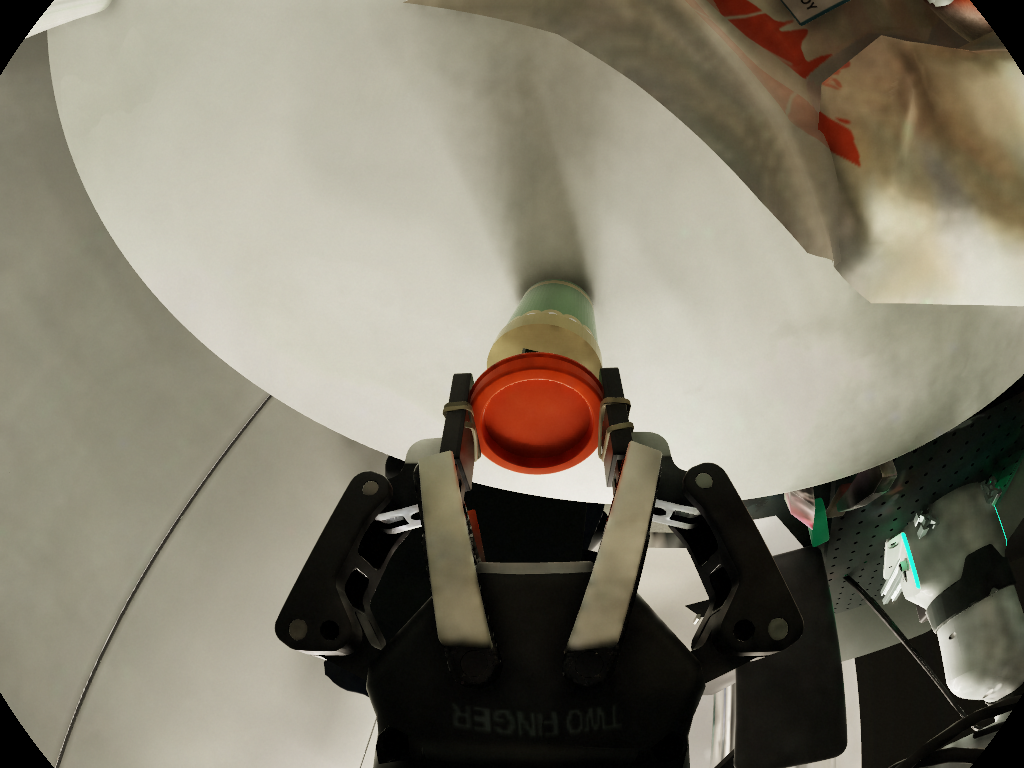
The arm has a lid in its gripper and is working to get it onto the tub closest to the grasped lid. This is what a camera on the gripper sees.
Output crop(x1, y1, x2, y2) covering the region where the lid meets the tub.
crop(460, 280, 680, 500)
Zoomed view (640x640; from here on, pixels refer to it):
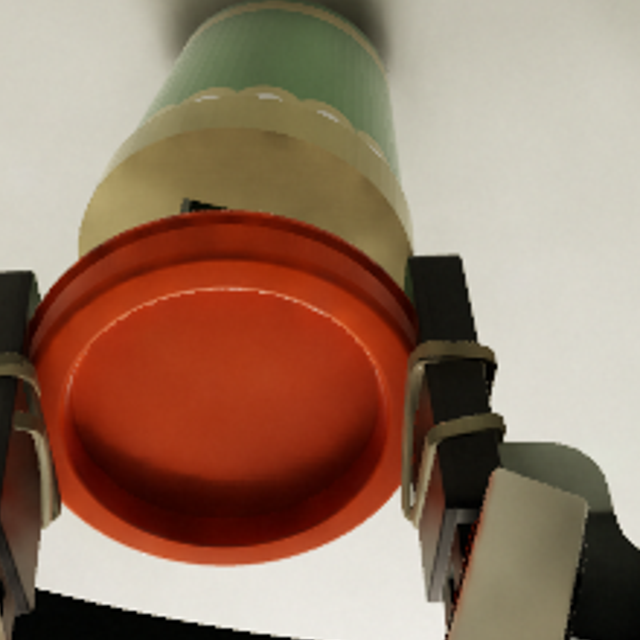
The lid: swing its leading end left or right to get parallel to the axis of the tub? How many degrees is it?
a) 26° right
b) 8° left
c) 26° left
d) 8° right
d
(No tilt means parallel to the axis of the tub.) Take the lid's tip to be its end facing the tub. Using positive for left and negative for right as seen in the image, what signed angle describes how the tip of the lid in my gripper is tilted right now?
8°
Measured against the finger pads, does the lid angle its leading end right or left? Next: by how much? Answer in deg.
1° left
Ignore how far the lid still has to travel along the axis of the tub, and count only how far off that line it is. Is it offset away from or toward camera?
Away
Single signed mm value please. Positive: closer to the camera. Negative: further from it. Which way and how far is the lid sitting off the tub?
-3
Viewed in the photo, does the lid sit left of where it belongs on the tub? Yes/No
No
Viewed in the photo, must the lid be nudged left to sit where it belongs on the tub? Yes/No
Yes
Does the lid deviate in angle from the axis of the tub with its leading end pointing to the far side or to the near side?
Far side
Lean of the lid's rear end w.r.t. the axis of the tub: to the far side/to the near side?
Near side
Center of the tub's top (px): [244, 274]
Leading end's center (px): [224, 390]
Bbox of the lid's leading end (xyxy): [18, 210, 430, 537]
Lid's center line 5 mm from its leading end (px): [225, 415]
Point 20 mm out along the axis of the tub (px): [222, 373]
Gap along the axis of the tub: 20 mm
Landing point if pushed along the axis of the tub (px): [245, 292]
